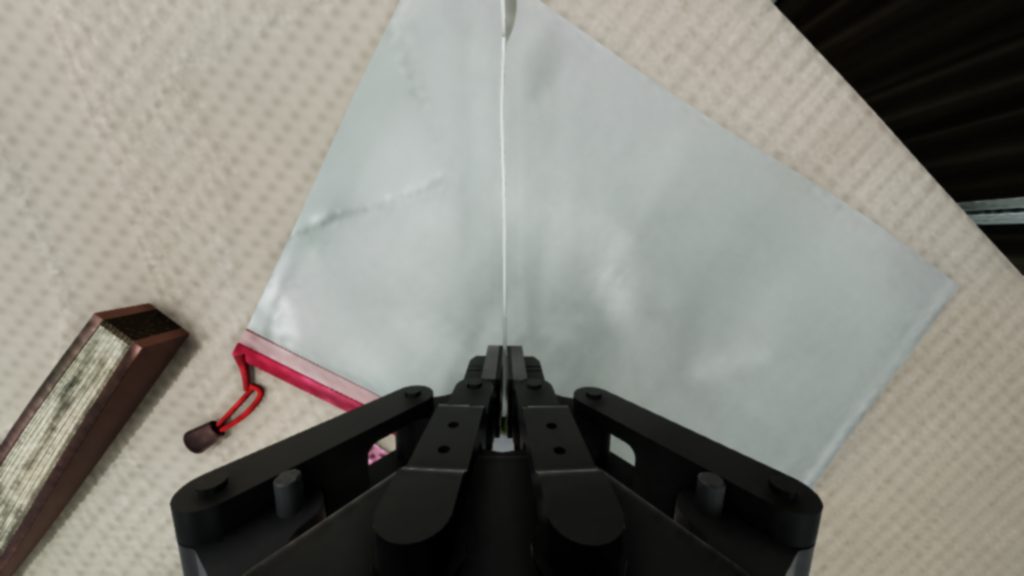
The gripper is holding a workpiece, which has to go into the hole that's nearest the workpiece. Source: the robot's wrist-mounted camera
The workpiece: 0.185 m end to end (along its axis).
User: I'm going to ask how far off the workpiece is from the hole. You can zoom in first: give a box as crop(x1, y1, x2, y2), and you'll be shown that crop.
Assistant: crop(440, 320, 600, 480)
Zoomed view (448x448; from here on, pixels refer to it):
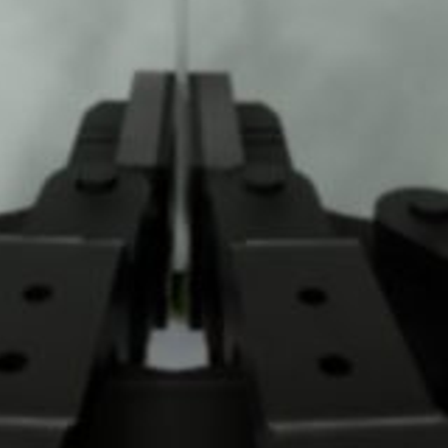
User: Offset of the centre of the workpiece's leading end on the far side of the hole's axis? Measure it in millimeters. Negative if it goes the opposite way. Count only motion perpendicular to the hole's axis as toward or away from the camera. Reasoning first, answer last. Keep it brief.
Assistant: Leading end at [179, 267], hole at [177, 288]
Gap along the axis ≈ 5.0 mm
Pushed straight in, it lands at [171, 295]
Its miss has a component of 7.9 px nearer to the camera
Scale that way ≈ 3.06 px/mm
Offset = 7.9 / 3.06 = 2.6 mm
So: -2.6
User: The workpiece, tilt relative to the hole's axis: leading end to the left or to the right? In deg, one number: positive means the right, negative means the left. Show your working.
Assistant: Leading end at [179, 267]
30 mm back along its center line: [179, 91]
If it were straight, that would be at [227, 95]
The difference has a component of 47.0 px to the left
At about 6.3 px/mm, that's 47.0 / 6.3 = 7.5 mm
Its back end leans asin(7.5 / 30) = 14° that way, so its leading end points to the right
So: 14
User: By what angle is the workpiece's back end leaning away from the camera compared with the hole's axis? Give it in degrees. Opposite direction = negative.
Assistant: -4
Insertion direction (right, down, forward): [-0.26, 0.96, 0.13]
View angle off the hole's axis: 62°
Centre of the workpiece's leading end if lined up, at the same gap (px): [185, 261]
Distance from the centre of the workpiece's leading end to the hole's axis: 2.7 mm
